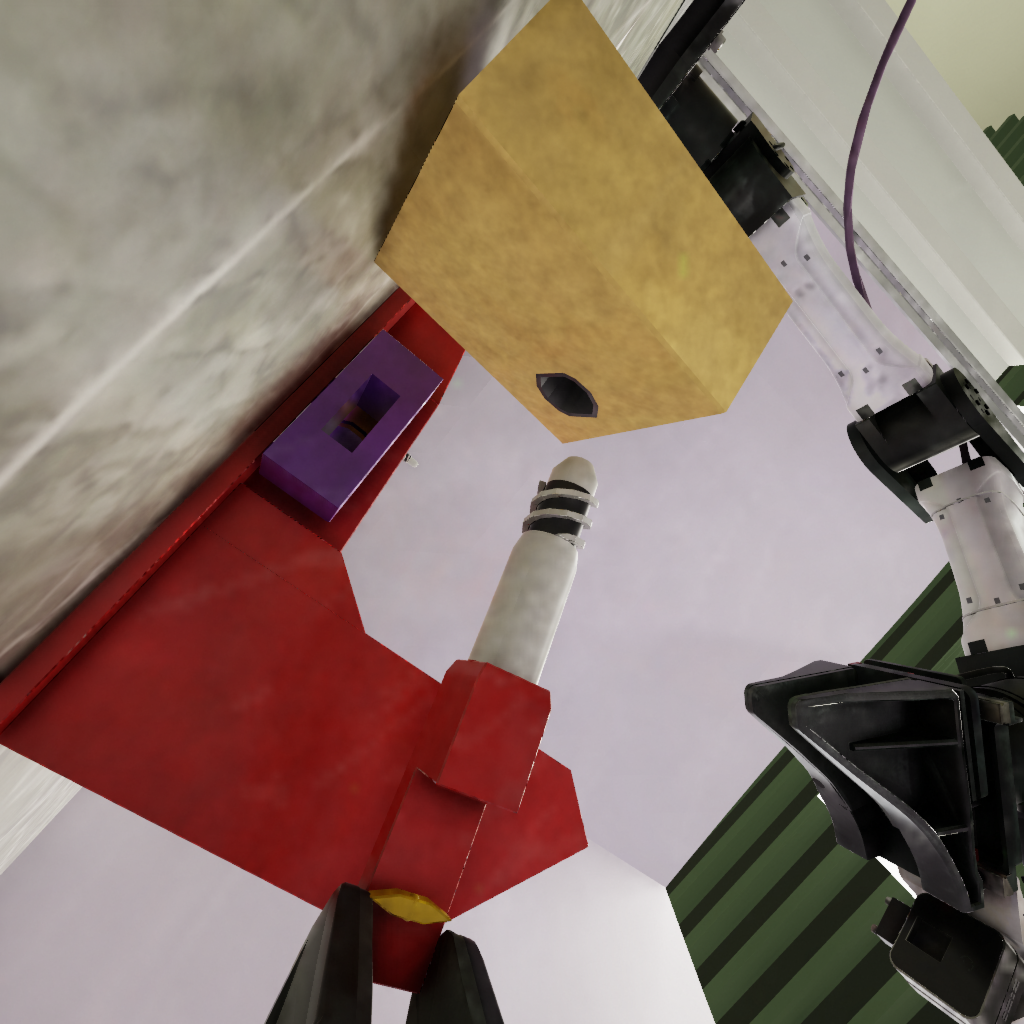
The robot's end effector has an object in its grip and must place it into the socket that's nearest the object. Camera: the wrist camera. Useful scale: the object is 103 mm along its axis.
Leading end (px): (580, 463)
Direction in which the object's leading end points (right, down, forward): [0.35, -0.86, 0.37]
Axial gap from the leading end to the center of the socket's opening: 16 mm
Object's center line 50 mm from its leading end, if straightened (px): (454, 650)
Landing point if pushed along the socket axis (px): (615, 410)
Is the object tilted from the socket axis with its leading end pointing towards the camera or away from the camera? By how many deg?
Away, 7°
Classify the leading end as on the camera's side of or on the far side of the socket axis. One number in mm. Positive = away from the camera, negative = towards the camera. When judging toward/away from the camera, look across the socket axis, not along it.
-8
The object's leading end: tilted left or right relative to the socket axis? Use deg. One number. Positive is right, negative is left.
-11
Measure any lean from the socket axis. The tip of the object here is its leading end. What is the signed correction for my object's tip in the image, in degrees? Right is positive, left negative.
11°
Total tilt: 14°
